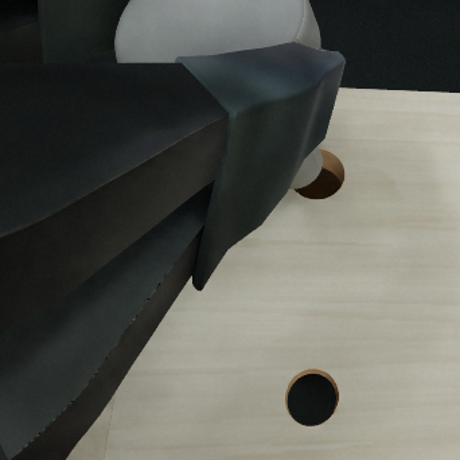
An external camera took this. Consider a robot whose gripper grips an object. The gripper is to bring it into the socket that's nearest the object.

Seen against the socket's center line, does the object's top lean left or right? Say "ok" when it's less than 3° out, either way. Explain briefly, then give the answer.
Bottom at [296, 164]
50 mm back along its center line: [219, 36]
If it were straight, that would be at [289, 36]
The difference has a component of 70.9 px left
At about 5.85 px/mm, that's 70.9 / 5.85 = 12.1 mm
Its top leans asin(12.1 / 50) = 14° that way, so its bottom points right
Answer: left
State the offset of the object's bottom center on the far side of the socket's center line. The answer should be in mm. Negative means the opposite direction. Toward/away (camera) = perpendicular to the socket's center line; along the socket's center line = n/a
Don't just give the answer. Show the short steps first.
Bottom at [296, 164], socket at [316, 173]
Gap along the axis ≈ 10.6 mm
Pushed straight in, it lands at [297, 181]
Its miss has a component of 8.0 px closer to the camera
Scale that way ≈ 3.2 px/mm
Offset = 8.0 / 3.2 = 2.5 mm
Answer: -2.5
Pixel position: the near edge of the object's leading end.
[296, 189]
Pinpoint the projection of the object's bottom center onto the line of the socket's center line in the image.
[317, 156]
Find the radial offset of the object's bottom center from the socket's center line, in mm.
6.0 mm
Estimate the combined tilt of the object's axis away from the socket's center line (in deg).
14°
